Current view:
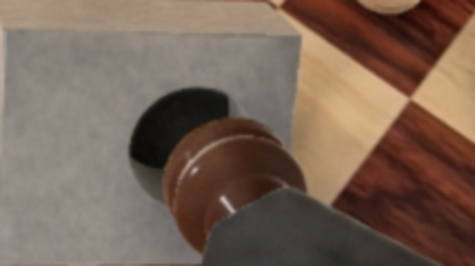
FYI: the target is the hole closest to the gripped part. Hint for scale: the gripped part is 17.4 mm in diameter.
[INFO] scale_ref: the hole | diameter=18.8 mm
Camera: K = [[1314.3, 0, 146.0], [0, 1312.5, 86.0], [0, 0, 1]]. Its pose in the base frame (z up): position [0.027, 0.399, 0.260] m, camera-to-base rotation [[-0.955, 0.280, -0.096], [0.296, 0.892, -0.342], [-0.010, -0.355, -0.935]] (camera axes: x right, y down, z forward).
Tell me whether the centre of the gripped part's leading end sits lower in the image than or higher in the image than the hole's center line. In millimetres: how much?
3.5 mm higher
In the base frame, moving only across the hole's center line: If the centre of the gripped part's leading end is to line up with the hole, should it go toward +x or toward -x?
+x
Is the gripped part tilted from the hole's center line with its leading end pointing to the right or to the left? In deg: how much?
2.9° left
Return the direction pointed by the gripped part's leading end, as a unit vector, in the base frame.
[0.03, -0.72, -0.69]
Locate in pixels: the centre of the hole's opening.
(192, 148)
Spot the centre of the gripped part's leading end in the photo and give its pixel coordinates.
(226, 177)
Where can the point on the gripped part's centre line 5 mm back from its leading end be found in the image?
(237, 194)
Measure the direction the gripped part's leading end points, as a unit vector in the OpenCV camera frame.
[-0.23, -0.39, 0.89]
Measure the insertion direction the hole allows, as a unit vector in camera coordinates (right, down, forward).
[-0.18, -0.30, 0.93]
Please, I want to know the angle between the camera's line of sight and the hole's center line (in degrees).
24.2
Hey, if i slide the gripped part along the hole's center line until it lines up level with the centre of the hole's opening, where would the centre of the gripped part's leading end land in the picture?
(192, 125)
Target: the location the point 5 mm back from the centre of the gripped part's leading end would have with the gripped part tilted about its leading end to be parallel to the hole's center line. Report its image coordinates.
(235, 191)
